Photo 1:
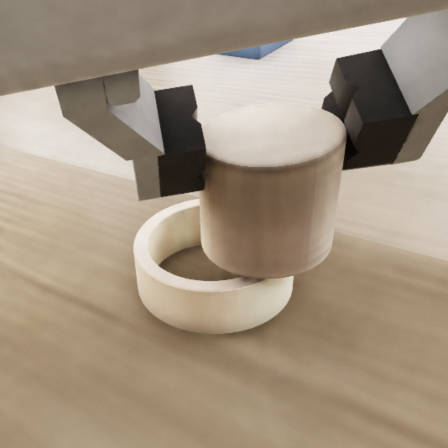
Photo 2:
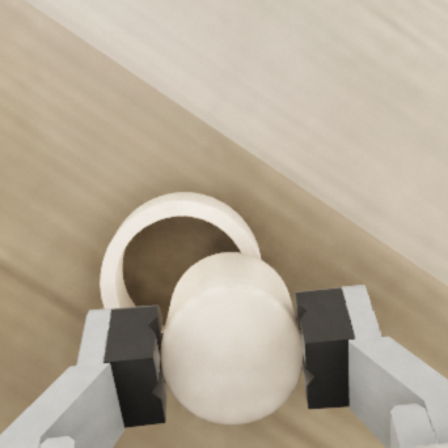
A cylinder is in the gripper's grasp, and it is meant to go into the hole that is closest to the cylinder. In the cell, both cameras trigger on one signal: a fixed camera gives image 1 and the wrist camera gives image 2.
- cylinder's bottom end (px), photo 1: (263, 240)
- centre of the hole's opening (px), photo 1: (210, 239)
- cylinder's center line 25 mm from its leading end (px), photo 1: (267, 148)
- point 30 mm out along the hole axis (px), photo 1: (207, 133)
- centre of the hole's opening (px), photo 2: (181, 282)
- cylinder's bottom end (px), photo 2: (230, 310)
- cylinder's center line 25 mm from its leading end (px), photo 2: (231, 349)
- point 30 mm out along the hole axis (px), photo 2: (173, 324)
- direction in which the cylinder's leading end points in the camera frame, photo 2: [-0.01, -0.08, 1.00]
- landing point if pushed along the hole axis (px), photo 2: (230, 306)
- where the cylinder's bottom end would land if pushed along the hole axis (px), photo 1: (263, 250)
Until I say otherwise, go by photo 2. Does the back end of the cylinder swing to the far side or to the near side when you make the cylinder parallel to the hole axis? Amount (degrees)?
0 degrees
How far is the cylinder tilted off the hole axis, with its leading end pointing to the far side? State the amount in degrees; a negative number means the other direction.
0
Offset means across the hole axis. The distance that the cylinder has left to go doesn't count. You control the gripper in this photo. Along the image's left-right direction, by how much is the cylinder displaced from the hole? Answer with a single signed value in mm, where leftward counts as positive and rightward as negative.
-12.4 mm
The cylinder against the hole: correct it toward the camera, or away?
toward the camera
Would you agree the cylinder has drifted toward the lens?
No
